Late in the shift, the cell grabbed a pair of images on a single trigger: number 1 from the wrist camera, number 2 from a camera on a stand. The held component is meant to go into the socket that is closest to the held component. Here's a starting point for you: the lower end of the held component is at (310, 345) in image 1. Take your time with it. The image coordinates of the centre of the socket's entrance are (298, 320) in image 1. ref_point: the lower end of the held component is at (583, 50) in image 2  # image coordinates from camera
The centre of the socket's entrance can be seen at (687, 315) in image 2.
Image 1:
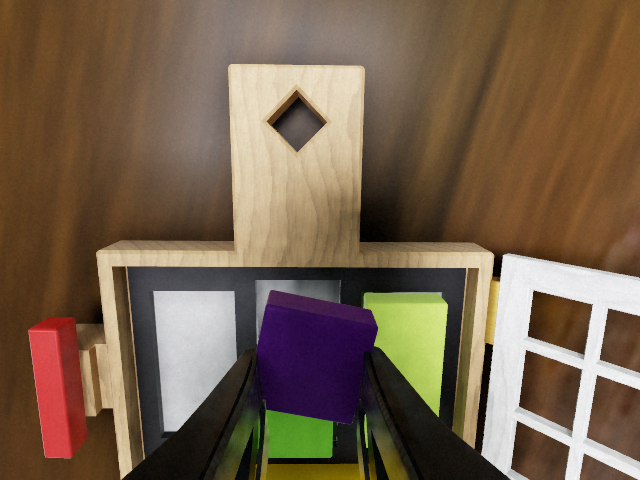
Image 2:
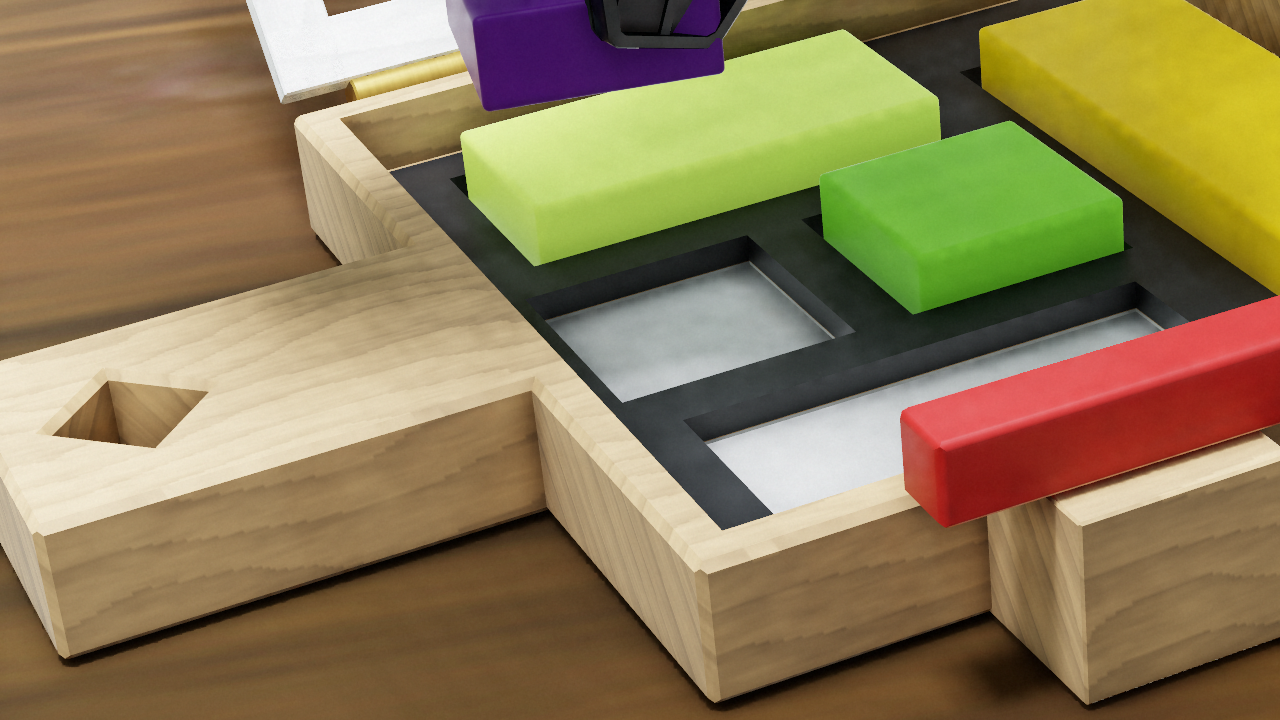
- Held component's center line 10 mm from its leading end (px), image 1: (310, 365)
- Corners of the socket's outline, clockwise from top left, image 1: (254, 279), (340, 279), (339, 358), (256, 358)
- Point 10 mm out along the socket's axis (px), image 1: (296, 332)
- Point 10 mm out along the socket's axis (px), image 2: (679, 240)
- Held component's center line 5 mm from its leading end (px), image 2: (579, 9)
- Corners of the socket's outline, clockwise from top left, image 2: (523, 299), (747, 234), (857, 332), (621, 403)
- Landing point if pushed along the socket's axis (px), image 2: (614, 316)
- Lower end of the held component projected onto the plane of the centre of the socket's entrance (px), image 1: (311, 300)

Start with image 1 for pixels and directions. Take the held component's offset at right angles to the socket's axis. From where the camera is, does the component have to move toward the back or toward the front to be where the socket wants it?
back

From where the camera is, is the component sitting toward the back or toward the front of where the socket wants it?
front

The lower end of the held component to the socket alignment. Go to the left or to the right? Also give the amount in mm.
Left, 4.2 mm

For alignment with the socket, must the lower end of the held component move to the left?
Yes

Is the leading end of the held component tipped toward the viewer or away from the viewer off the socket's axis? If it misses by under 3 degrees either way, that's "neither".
neither

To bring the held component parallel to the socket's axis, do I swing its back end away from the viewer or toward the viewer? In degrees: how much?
Toward, 1 degree

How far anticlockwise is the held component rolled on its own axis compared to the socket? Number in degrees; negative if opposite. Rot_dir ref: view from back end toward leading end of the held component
-12

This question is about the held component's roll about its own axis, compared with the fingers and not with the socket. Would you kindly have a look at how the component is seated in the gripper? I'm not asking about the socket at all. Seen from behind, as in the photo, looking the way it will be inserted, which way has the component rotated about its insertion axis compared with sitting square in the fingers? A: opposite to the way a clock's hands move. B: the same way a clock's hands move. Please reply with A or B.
B

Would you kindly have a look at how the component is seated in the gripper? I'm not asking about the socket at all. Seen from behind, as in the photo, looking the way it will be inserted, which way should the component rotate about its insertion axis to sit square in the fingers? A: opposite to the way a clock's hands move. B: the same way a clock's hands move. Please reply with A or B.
A

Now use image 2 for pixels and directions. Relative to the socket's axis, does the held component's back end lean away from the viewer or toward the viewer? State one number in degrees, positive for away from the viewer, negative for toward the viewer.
1
